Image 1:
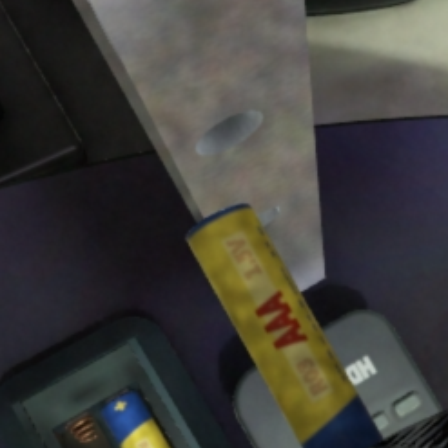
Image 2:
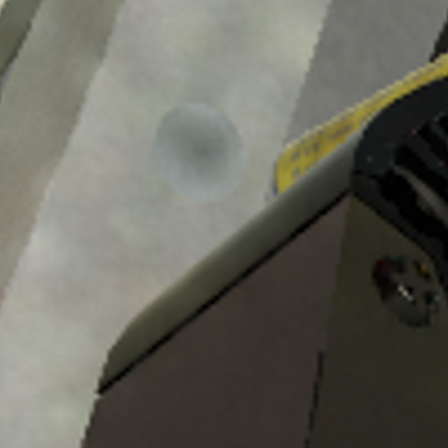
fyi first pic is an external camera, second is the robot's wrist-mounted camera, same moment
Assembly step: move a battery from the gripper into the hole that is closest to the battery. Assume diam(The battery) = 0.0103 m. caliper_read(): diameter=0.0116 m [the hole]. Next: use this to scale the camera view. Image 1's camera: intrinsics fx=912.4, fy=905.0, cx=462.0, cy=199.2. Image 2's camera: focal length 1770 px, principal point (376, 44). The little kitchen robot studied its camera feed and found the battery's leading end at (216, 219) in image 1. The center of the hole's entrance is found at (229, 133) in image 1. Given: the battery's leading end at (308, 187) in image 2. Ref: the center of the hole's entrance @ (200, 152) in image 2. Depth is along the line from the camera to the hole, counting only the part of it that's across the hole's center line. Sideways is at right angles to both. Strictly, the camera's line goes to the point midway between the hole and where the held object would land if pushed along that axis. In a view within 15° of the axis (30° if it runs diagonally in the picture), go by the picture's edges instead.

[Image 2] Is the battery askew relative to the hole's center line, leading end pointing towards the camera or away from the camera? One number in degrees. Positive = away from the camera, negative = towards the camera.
-5

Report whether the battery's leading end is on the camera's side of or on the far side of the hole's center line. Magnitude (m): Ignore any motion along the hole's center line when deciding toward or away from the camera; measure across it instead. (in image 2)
0.0025 m to the far side

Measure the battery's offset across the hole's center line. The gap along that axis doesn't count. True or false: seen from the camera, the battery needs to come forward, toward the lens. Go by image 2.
True

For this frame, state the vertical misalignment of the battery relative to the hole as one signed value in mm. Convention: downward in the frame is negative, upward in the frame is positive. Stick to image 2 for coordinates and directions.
-9.0 mm
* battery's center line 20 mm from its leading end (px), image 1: (283, 337)
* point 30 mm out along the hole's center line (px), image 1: (331, 294)
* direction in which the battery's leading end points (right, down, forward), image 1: [-0.51, -0.85, 0.11]
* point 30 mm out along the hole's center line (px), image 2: (340, 73)
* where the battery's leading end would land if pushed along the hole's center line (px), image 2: (253, 214)
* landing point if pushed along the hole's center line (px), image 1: (175, 151)

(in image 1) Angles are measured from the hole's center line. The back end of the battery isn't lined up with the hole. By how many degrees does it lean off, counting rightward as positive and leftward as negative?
-2°

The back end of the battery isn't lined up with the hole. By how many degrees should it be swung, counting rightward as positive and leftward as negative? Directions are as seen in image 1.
+2°

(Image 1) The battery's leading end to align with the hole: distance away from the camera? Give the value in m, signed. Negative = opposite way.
+0.0042

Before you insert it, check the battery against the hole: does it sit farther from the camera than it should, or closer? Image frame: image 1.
Closer

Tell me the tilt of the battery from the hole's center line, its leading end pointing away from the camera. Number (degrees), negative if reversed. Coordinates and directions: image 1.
-4

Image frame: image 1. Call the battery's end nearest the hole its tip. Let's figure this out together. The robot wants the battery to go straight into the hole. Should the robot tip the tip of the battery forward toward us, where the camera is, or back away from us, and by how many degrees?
Back away from us, 4 degrees.
